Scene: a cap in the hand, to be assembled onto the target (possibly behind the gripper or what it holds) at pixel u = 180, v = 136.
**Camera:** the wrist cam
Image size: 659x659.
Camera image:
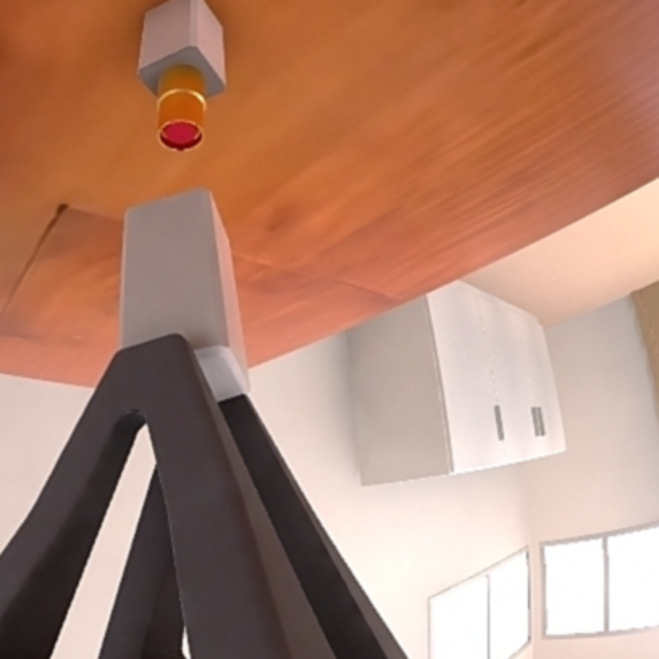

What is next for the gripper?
Tilt the cap's tail end 3° left and 15° to the far side, pivoting on its leading end. Then push it straight on.

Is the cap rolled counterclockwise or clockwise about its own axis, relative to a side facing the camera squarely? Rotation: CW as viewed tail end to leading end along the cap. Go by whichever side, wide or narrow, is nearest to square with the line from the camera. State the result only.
counterclockwise

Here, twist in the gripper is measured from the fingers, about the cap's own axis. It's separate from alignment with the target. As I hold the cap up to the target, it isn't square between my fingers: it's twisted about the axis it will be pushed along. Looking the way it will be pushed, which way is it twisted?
Clockwise

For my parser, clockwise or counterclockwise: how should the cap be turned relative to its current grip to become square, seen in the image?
counterclockwise

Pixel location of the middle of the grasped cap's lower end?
[178, 228]

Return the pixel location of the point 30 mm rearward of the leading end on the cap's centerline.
[184, 329]

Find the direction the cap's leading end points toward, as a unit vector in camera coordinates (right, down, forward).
[-0.09, -0.77, 0.64]

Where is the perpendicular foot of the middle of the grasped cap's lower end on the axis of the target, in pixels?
[179, 228]

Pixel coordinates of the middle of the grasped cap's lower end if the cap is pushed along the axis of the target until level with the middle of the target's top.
[180, 136]
